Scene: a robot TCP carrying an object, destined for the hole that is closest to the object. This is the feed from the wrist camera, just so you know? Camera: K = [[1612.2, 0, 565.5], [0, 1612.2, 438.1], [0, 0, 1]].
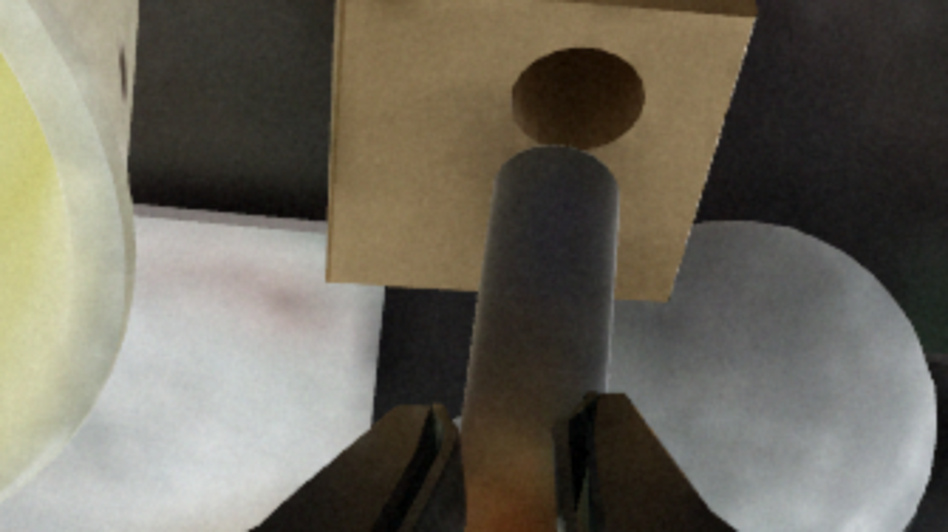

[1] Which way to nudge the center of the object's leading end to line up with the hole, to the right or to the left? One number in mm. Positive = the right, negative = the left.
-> 3.0

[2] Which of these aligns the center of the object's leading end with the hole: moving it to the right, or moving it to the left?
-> Right

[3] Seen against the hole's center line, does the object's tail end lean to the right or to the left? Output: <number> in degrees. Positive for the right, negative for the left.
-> -7

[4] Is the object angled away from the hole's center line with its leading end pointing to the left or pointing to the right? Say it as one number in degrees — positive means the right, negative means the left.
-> 7

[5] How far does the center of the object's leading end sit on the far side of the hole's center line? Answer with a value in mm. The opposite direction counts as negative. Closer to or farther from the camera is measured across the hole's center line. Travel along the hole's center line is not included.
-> 2.7

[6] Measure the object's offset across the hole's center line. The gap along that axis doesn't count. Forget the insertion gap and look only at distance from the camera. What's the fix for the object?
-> Move it toward the camera.
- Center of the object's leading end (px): [556, 189]
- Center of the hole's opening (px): [577, 100]
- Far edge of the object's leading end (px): [560, 234]
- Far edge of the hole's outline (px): [581, 150]
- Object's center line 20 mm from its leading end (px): [541, 340]
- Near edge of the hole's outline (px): [573, 47]
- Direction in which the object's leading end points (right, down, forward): [0.07, -0.80, 0.60]
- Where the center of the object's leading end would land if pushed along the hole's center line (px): [550, 123]
